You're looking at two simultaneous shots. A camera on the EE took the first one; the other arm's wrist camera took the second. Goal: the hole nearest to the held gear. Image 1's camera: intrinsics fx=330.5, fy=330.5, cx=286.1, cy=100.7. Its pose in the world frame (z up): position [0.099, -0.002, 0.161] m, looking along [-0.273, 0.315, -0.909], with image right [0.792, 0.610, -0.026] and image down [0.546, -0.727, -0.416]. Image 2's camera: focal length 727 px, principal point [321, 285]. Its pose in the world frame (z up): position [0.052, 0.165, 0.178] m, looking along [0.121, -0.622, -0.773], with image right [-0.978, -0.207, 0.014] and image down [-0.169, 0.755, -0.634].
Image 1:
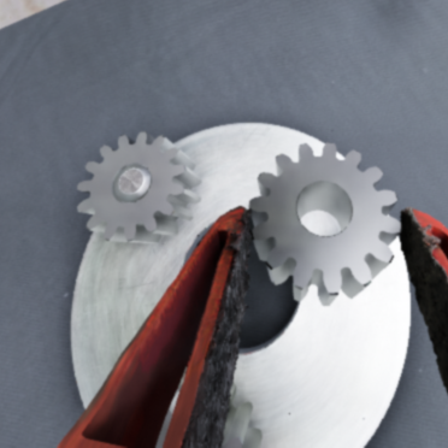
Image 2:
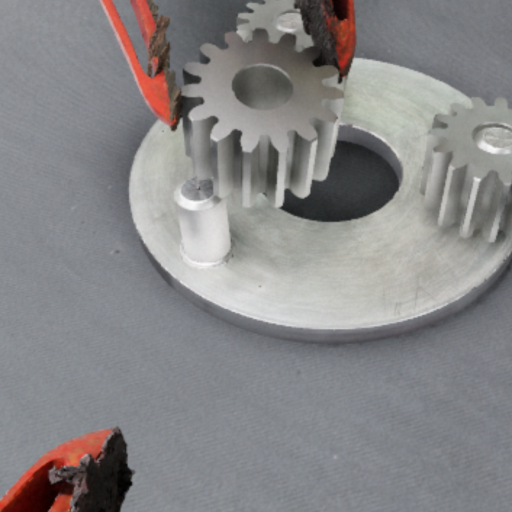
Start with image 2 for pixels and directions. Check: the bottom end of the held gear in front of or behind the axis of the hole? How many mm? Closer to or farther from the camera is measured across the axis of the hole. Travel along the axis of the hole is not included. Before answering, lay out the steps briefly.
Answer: Leading end at [260, 147], hole at [329, 168]
Gap along the axis ≈ 32.1 mm
Pushed straight in, it lands at [265, 225]
Its miss has a component of 55.5 px toward the viewer
Scale that way ≈ 2.07 px/mm
Offset = 55.5 / 2.07 = 26.8 mm
Answer: In front, 26.8 mm
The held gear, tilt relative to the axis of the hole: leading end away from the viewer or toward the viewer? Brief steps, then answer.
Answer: If it were straight, the held gear would be seen about 50° from end-on
It's seen about 38° from end-on
Its back end leans 50 - 38 = 12° toward the viewer, so its leading end points away from the viewer
Answer: Away
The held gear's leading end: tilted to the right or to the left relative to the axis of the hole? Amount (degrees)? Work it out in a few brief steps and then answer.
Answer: Leading end at [260, 147]
20 mm back along its center line: [262, 100]
If it were straight, that would be at [256, 89]
The difference has a component of 6.1 px to the right
At about 3.76 px/mm, that's 6.1 / 3.76 = 1.6 mm
Its back end leans asin(1.6 / 20) = 5° that way, so its leading end points to the left
Answer: Left, 5°
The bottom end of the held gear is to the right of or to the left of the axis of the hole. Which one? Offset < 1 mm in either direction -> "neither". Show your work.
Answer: Leading end at [260, 147], hole at [329, 168]
Gap along the axis ≈ 32.1 mm
Pushed straight in, it lands at [265, 225]
Its miss has a component of 64.6 px to the left
Scale that way ≈ 2.98 px/mm
Offset = 64.6 / 2.98 = 21.7 mm
Answer: Left
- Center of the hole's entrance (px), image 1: [240, 278]
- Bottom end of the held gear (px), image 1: [318, 233]
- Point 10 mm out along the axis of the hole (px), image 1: [236, 280]
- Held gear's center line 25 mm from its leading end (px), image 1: [324, 207]
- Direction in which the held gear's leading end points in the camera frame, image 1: [0.02, 0.60, 0.80]
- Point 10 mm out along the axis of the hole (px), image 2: [329, 146]
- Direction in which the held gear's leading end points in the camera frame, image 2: [-0.10, 0.46, 0.88]
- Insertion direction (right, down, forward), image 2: [-0.01, 0.63, 0.77]
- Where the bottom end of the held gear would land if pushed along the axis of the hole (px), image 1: [314, 237]
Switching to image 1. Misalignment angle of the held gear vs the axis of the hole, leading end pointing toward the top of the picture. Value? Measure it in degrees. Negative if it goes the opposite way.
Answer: -13
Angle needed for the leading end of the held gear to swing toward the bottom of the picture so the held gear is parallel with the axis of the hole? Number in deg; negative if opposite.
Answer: -13
